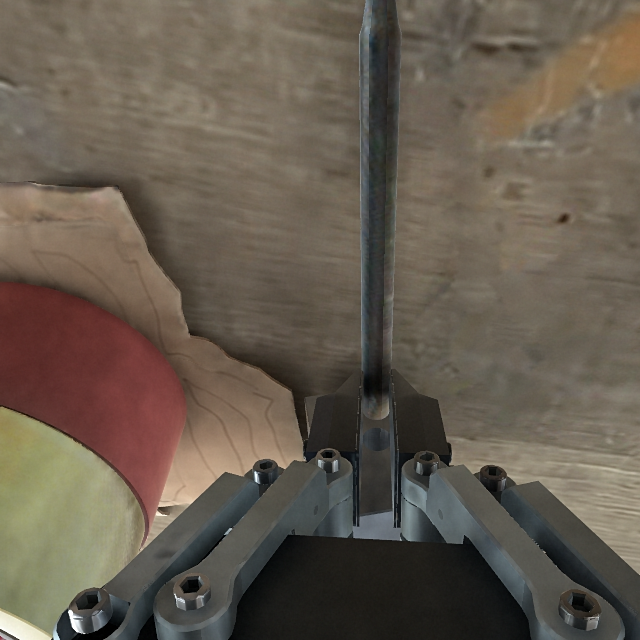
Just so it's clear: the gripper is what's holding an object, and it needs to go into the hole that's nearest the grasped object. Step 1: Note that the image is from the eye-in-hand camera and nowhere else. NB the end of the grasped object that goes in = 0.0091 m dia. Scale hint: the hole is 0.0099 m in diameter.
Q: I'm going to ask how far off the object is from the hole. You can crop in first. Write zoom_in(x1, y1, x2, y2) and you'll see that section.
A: zoom_in(300, 350, 460, 510)
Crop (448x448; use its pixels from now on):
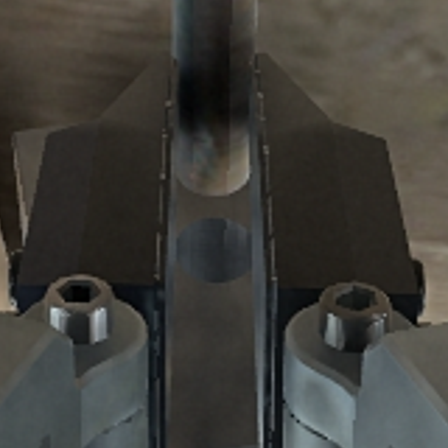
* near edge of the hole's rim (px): (215, 283)
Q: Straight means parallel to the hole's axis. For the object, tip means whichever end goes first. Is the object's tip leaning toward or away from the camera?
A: It's leaning toward the camera.
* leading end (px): (212, 175)
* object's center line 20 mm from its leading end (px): (214, 46)
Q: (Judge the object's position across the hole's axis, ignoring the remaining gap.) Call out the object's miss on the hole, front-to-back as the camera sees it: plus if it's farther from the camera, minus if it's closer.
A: +3.6 mm
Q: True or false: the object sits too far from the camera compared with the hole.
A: True
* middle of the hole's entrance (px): (215, 249)
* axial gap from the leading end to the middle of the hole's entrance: 9.3 mm
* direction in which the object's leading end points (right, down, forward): [0.05, 0.82, 0.58]
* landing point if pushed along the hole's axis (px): (212, 226)
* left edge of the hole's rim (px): (174, 248)
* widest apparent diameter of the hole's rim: 82 px
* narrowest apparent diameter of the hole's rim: 65 px
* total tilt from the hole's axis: 5°
